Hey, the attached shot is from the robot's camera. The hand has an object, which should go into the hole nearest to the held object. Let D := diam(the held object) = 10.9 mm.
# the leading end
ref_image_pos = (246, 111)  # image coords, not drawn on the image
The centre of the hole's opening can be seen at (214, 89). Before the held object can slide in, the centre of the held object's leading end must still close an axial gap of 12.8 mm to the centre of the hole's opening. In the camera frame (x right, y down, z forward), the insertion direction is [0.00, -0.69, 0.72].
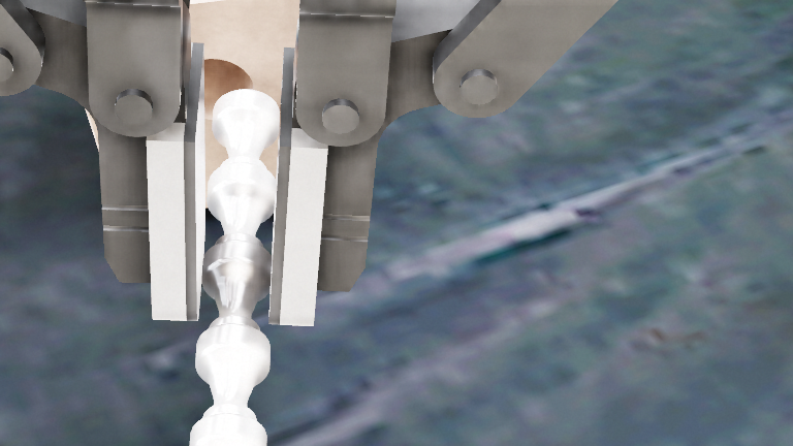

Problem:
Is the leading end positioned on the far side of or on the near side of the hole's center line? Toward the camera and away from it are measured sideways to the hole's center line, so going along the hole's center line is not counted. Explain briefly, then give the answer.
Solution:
Leading end at (246, 111), hole at (214, 89)
Gap along the axis ≈ 12.8 mm
Pushed straight in, it lands at (250, 61)
Its miss has a component of 31.4 px to the near side
Scale that way ≈ 4.52 px/mm
Offset = 31.4 / 4.52 = 6.9 mm
=> Near side

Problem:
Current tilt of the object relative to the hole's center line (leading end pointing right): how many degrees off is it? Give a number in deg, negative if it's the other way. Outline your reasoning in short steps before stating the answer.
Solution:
Leading end at (246, 111)
50 mm back along its center line: (233, 352)
If it were straight, that would be at (227, 333)
The difference has a component of 7.7 px right
At about 6.81 px/mm, that's 7.7 / 6.81 = 1.1 mm
Its tail end leans asin(1.1 / 50) = 1° that way, so its leading end points left
=> -1

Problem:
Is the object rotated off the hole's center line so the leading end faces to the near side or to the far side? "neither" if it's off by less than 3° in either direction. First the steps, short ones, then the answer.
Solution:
If it were straight, the object would be seen about 41° from end-on
It's seen about 46° from end-on
Its tail end leans 46 - 41 = 5° to the far side, so its leading end points to the near side
=> Near side

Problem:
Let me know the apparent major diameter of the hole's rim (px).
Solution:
80 px

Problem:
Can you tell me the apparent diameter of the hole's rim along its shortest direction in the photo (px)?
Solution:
60 px

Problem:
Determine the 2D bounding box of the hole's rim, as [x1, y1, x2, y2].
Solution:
[174, 58, 254, 120]

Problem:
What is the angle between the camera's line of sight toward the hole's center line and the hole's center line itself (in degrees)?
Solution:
40°

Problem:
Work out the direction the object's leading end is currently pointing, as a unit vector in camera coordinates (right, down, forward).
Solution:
[-0.01, -0.75, 0.66]

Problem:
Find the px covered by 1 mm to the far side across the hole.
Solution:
4.5
